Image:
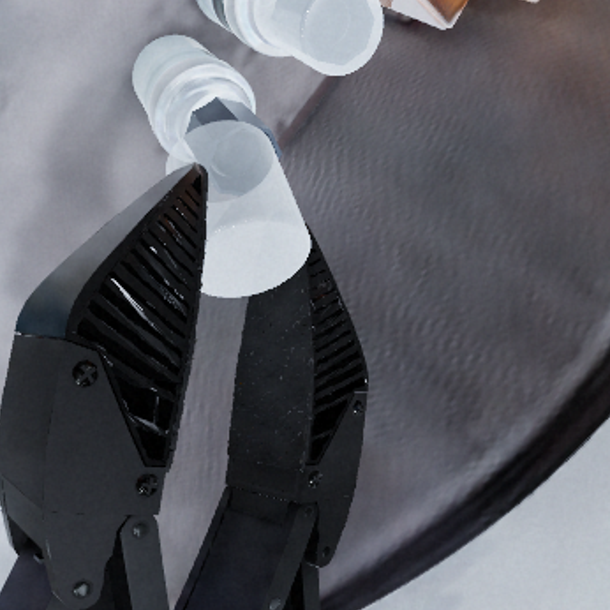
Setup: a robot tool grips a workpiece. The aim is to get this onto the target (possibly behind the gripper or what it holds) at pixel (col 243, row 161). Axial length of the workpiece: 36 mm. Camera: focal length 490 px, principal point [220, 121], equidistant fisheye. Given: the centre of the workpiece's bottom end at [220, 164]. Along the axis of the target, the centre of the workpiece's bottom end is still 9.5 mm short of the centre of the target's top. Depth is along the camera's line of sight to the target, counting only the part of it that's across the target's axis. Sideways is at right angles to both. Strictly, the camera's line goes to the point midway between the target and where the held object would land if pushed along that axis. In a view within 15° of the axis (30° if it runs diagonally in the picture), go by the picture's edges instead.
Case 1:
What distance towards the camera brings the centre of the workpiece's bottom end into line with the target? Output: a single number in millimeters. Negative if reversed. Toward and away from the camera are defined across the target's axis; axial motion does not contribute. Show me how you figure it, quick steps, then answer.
Leading end at [220, 164], target at [243, 161]
Gap along the axis ≈ 9.5 mm
Pushed straight on, it lands at [210, 150]
Its miss has a component of 29.6 px nearer to the camera
Scale that way ≈ 2.66 px/mm
Offset = 29.6 / 2.66 = 11.1 mm
So: -11.1

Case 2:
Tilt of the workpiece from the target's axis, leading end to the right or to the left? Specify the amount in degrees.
right, 14°

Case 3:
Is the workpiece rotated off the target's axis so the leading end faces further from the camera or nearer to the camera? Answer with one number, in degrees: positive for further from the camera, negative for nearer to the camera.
-7

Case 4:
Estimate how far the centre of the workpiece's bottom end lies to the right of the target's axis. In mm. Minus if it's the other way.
-6.1

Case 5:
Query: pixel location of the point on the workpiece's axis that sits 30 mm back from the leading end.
[243, 244]

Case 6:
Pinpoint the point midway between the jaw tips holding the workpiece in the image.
[240, 190]

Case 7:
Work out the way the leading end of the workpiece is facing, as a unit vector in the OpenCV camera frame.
[-0.19, -0.60, 0.78]

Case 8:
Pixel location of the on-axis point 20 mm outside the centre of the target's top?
[269, 193]

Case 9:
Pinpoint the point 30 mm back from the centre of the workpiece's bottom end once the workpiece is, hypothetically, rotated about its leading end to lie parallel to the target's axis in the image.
[262, 221]

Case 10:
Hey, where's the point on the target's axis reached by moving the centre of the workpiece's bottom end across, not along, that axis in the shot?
[255, 176]
